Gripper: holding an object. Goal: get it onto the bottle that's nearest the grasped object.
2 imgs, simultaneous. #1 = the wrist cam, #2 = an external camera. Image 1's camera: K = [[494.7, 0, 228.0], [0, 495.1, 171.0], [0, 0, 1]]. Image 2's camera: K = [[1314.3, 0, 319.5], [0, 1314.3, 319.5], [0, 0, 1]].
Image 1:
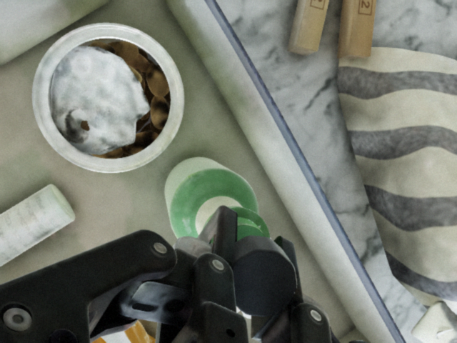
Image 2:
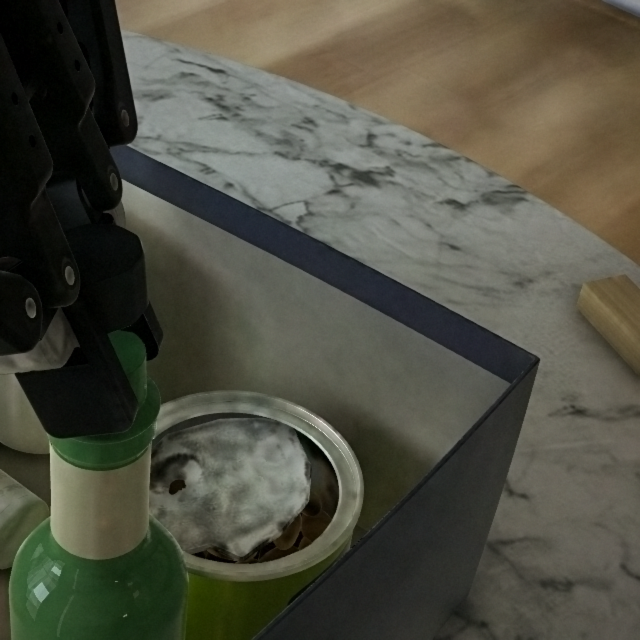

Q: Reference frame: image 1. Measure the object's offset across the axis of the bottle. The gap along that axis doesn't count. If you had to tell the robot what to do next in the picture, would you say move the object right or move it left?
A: I'd say move it left.

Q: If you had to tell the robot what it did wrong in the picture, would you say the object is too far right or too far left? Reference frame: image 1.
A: I'd say it's too far right.

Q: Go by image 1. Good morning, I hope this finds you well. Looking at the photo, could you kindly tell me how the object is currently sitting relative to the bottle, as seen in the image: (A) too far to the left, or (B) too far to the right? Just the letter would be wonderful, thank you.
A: B

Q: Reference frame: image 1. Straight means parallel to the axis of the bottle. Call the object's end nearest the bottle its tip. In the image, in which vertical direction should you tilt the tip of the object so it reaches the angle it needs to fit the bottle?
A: Down

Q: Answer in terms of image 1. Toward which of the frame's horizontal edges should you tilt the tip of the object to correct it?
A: Toward the bottom edge

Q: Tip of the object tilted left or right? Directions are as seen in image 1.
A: Right

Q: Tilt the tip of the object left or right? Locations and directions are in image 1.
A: Left

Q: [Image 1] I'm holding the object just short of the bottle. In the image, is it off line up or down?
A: down
